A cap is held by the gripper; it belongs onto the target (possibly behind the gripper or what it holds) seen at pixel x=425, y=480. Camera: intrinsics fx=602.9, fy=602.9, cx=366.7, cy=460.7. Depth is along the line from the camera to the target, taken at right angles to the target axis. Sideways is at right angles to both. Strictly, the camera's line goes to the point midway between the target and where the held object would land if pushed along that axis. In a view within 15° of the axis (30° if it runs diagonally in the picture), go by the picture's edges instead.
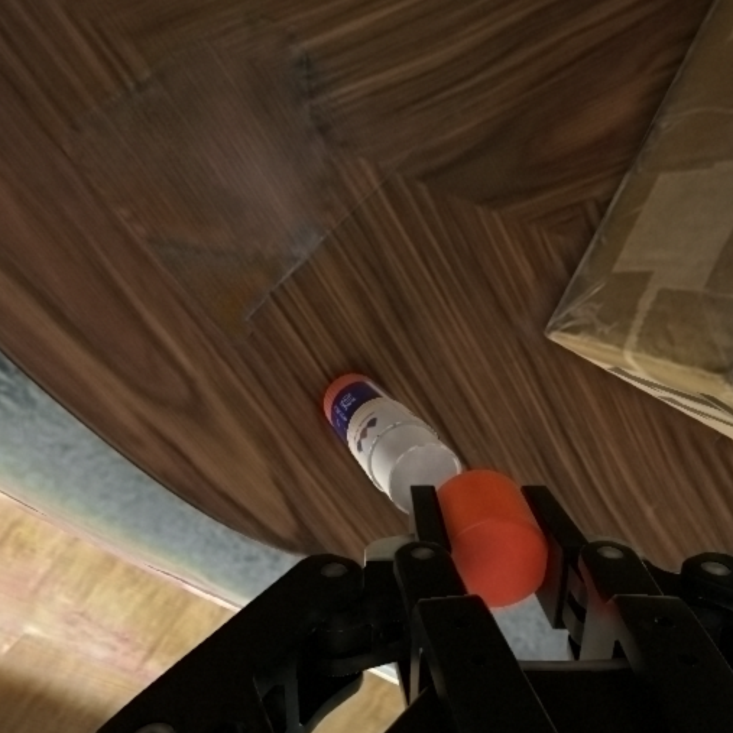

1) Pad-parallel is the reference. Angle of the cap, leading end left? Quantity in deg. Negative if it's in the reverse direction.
+1
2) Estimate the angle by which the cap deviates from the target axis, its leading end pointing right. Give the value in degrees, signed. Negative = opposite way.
+13
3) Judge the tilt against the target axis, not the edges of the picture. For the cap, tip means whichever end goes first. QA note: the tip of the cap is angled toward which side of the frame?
Right
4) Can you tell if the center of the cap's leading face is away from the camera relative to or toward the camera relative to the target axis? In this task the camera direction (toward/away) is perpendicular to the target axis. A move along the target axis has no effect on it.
Away
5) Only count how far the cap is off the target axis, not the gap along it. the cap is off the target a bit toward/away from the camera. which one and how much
away, 7.1 mm
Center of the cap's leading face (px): (476, 512)
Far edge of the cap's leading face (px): (504, 543)
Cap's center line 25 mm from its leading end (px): (496, 565)
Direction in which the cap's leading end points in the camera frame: [-0.03, -0.42, 0.91]
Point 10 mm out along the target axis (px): (437, 492)
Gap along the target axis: 20.4 mm
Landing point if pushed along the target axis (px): (448, 485)
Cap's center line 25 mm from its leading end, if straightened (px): (519, 555)
